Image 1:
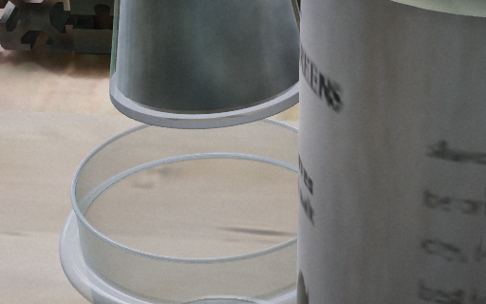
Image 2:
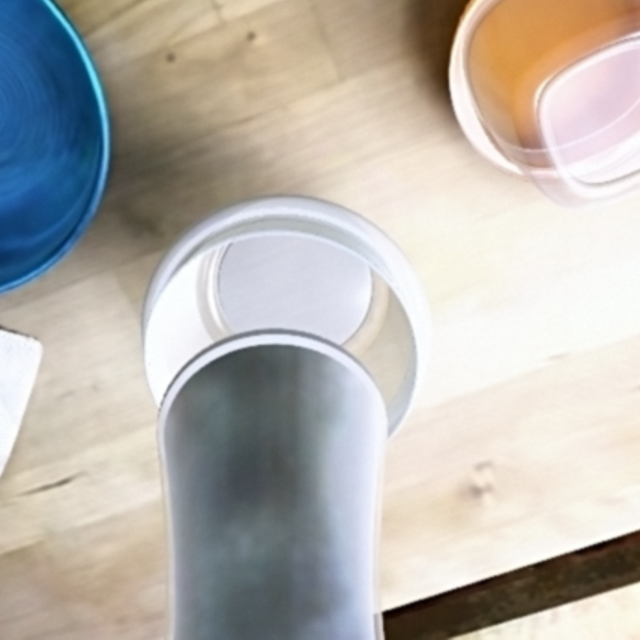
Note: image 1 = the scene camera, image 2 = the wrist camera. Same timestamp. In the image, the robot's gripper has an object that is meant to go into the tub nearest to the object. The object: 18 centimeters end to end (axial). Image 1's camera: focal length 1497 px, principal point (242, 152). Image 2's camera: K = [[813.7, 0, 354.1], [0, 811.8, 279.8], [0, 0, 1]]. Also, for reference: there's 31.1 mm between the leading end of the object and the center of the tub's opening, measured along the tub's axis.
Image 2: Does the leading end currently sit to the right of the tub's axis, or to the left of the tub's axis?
Right

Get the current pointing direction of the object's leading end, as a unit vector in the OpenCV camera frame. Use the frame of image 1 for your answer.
[0.08, 0.90, 0.44]

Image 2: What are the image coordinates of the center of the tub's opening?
(282, 364)

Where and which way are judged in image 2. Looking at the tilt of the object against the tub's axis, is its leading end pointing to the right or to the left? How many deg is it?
5.4° left

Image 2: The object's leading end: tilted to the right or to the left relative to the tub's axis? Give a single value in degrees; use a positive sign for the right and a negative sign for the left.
-5.4

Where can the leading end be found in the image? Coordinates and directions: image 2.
(273, 429)

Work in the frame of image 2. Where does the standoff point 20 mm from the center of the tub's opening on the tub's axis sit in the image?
(276, 395)

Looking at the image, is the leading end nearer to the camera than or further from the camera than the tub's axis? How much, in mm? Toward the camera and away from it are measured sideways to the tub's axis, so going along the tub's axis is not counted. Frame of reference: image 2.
4.6 mm further

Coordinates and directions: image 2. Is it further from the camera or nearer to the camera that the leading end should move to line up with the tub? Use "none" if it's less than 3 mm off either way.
Nearer

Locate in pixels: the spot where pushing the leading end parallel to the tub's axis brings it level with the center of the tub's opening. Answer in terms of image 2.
(282, 378)

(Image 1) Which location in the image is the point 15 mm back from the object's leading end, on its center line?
(207, 40)

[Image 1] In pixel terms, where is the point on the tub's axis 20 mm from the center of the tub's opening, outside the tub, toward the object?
(205, 124)

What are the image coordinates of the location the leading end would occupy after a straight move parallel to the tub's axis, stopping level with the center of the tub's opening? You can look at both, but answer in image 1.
(215, 173)

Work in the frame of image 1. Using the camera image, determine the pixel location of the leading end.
(212, 86)

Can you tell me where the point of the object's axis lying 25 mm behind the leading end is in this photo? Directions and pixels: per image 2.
(274, 485)

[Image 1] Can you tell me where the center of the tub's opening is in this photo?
(208, 180)

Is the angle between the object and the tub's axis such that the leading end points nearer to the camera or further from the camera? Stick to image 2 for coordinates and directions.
Nearer

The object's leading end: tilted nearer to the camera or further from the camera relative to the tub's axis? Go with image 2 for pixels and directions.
Nearer

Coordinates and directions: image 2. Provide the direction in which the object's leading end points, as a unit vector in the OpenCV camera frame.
[-0.10, -0.38, 0.92]

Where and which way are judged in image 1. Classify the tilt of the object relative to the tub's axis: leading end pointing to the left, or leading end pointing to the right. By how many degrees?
2.9° right

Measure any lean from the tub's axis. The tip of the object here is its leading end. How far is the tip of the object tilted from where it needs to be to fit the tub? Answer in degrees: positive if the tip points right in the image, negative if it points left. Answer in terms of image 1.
+2.9°
